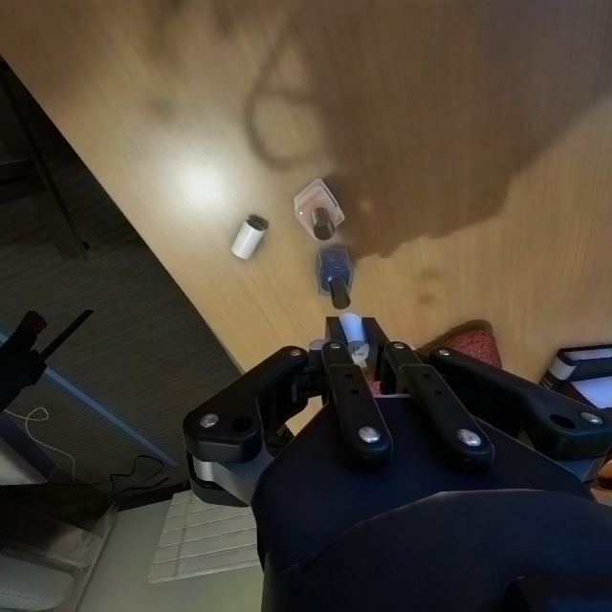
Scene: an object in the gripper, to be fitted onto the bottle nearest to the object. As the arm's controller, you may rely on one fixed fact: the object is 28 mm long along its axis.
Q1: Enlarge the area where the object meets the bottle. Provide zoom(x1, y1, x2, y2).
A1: zoom(310, 260, 410, 360)
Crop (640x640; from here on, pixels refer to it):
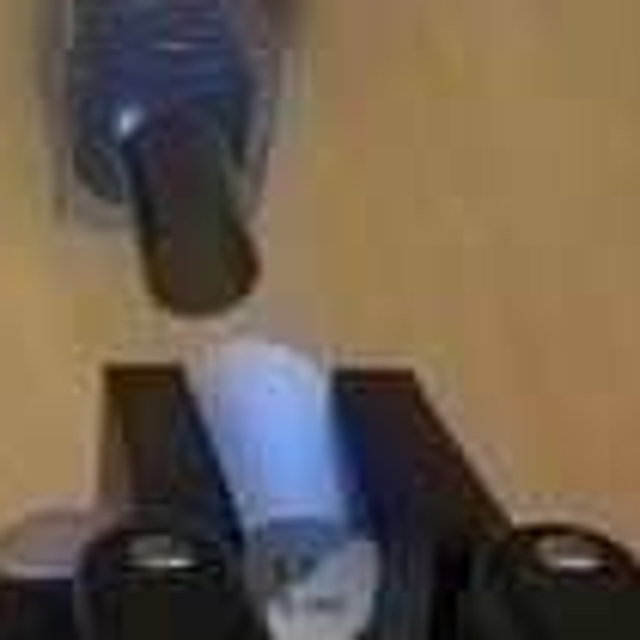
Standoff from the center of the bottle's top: 23.4 mm
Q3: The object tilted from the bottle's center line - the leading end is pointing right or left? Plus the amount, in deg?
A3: Right, 1°
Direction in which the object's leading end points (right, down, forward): [-0.01, -0.50, 0.87]
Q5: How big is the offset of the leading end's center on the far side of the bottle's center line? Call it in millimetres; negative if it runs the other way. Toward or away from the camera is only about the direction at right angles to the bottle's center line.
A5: 1.7
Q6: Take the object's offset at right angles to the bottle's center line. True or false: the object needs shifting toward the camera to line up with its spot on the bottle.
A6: True
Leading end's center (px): (244, 413)
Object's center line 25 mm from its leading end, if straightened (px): (293, 590)
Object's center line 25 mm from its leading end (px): (286, 573)
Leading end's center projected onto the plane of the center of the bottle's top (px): (208, 281)
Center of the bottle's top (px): (202, 270)
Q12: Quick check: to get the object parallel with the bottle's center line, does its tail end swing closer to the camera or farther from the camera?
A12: Farther
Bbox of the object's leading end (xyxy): [159, 339, 330, 483]
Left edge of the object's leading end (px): (161, 435)
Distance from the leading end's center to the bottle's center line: 1.8 mm
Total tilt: 5°
